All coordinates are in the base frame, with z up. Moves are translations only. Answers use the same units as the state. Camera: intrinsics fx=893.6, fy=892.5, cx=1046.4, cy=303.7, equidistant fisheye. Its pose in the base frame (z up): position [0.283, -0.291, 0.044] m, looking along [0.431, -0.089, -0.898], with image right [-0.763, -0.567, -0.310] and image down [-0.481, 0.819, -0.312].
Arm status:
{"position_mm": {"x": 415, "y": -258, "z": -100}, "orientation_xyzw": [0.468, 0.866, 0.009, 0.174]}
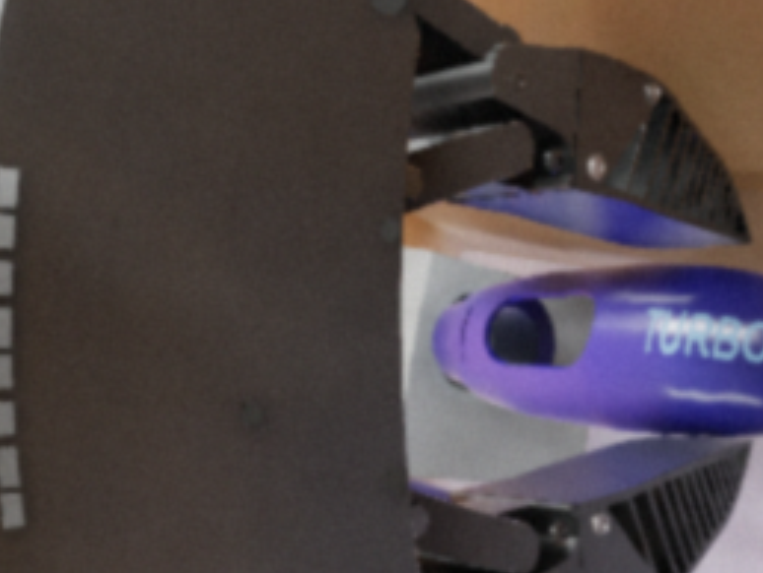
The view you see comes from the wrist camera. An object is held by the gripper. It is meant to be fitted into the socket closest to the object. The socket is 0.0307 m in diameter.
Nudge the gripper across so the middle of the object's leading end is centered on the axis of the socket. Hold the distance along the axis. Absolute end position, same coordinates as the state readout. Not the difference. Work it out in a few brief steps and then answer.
Now at {"x": 415, "y": -258, "z": -100}
Move by {"x": 1, "y": -1, "z": -5}
x: 415 + 1 = 416
y: -258 - 1 = -259
z: -100 - 5 = -105
Final answer: {"x": 416, "y": -259, "z": -105}
